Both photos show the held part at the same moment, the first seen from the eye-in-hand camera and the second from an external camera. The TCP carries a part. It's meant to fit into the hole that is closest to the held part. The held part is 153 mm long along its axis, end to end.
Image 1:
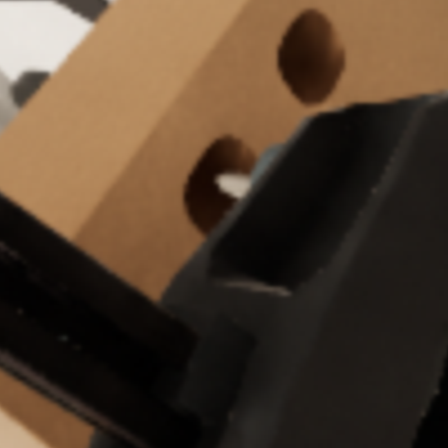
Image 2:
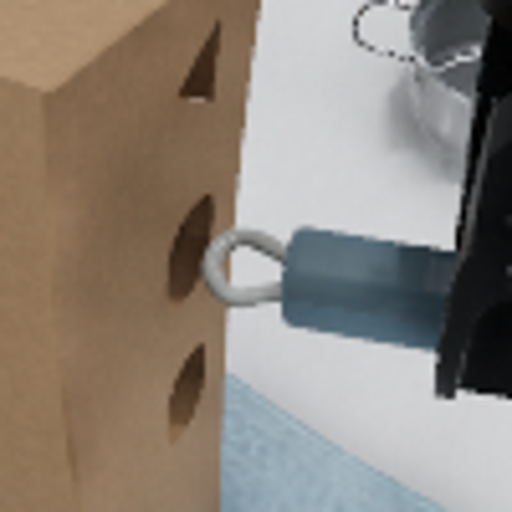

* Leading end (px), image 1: (235, 190)
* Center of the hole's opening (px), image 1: (226, 190)
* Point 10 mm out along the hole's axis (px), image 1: (269, 194)
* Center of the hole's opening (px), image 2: (190, 252)
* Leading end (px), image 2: (202, 258)
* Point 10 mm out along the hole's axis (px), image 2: (253, 274)
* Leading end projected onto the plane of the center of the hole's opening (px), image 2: (190, 253)
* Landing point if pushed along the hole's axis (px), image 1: (227, 190)

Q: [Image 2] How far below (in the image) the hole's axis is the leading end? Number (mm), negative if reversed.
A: 0

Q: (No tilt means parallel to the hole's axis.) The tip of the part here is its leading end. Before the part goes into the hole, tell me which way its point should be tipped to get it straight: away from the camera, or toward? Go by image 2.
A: Away

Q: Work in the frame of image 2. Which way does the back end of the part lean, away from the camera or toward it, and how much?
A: Away from the camera, 4.9 degrees.

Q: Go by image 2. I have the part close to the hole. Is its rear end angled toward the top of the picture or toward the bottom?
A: Top

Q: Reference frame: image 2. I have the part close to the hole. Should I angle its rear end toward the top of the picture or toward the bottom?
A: Bottom
